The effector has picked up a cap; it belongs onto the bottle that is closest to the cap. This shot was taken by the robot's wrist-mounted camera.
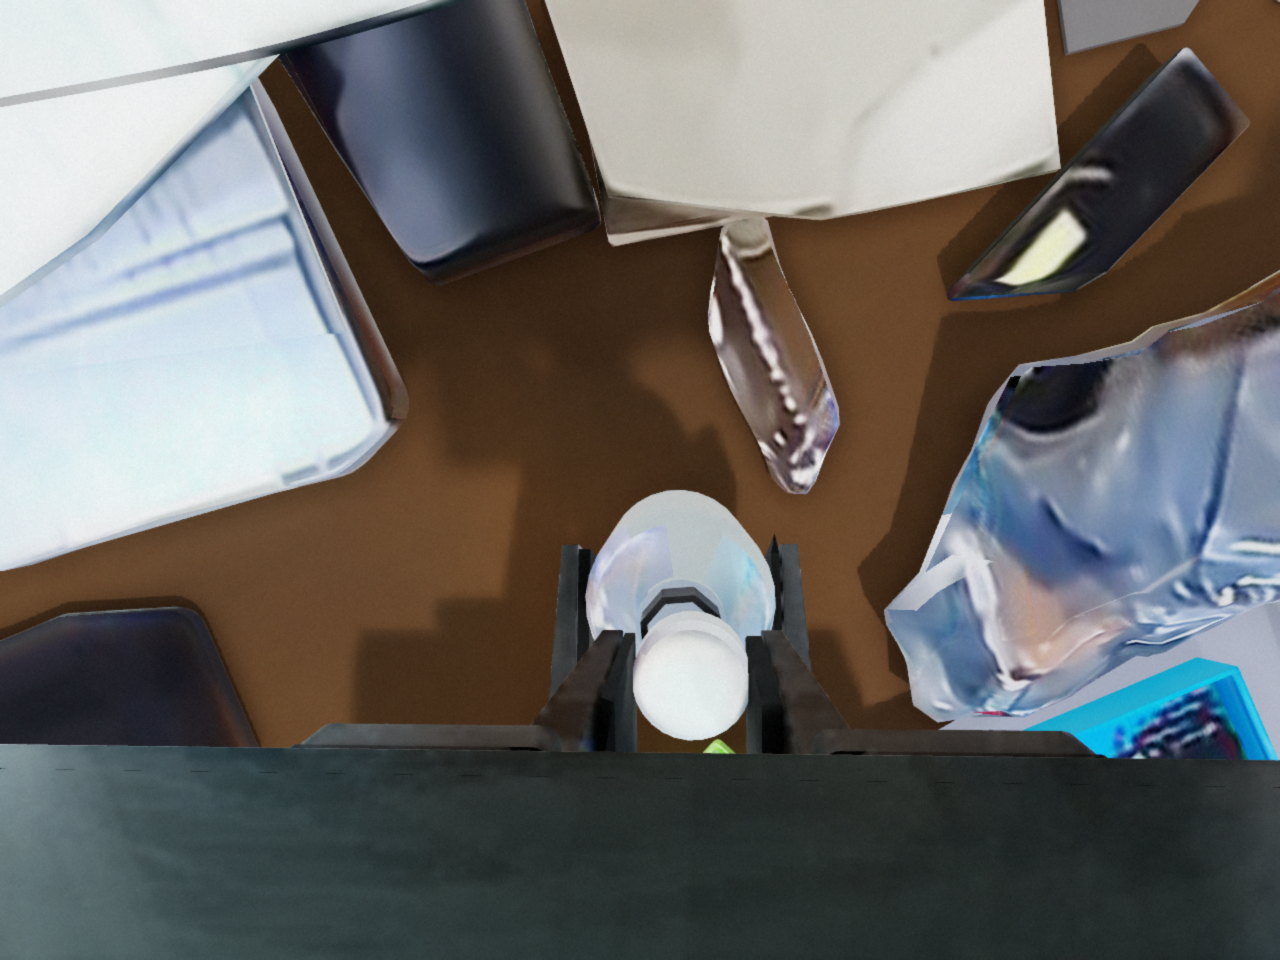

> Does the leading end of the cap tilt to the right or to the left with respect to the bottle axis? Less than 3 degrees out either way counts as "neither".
neither
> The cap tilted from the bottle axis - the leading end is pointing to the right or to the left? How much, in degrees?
right, 1 degree
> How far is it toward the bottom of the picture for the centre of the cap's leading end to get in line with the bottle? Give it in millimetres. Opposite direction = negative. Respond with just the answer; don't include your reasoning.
-5.6
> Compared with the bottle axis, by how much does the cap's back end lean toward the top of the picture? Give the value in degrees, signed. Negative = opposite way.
3
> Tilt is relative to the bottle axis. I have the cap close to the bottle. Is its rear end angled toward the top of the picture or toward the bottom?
Top
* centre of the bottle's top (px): (681, 635)
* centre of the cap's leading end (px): (691, 666)
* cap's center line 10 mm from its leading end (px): (691, 678)
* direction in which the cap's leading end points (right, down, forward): [0.07, 0.01, 1.00]
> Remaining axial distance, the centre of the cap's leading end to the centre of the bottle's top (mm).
Can't tell exactly from nearly end-on: roughly 0 to 15 mm. A side view would help.
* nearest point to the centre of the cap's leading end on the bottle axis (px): (681, 638)
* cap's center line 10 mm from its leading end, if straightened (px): (692, 681)
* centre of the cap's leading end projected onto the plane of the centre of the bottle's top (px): (691, 663)
